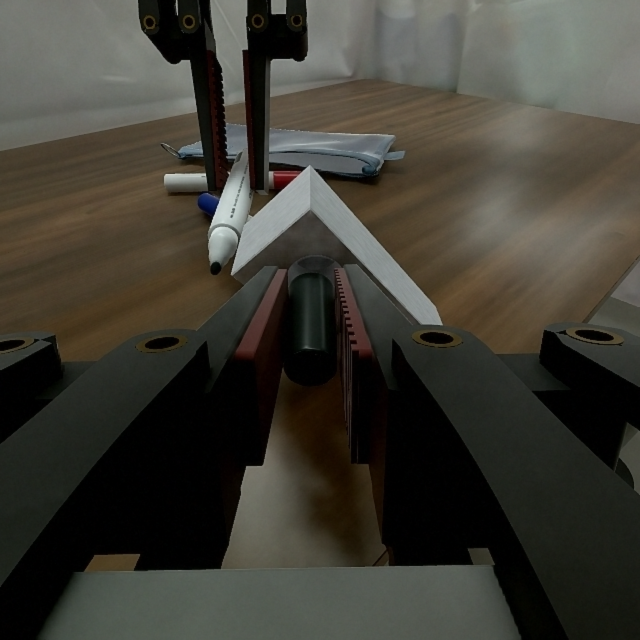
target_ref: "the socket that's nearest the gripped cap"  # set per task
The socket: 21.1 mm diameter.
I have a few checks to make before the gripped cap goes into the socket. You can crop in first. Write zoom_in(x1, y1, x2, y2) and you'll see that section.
zoom_in(180, 190, 400, 410)
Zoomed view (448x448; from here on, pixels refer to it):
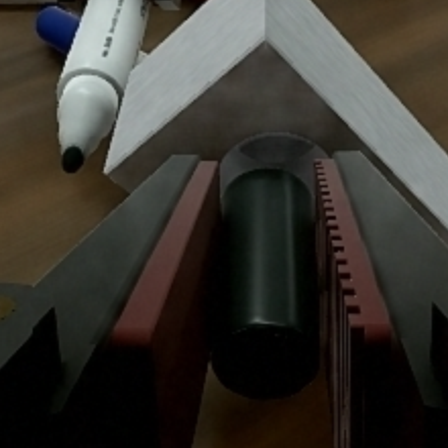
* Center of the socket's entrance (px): (276, 184)
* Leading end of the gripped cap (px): (267, 208)
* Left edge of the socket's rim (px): (216, 184)
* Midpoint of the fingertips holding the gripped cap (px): (267, 227)
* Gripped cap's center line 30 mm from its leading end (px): (266, 327)
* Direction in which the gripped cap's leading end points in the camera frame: [-0.01, -0.63, 0.78]
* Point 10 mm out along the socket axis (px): (277, 218)
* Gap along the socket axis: 4 mm
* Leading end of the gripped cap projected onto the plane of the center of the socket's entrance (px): (267, 194)
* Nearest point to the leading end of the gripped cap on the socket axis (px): (276, 197)
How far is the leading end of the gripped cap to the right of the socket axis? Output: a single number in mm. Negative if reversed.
-2
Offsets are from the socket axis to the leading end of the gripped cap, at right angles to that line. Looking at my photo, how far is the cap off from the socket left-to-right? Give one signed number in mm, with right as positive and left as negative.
-2 mm
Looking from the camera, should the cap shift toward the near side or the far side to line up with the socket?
Near side
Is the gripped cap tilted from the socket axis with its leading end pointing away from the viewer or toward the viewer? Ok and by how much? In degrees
Away, 2°
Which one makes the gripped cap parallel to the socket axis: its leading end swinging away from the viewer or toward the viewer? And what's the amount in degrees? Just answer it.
Toward, 2°
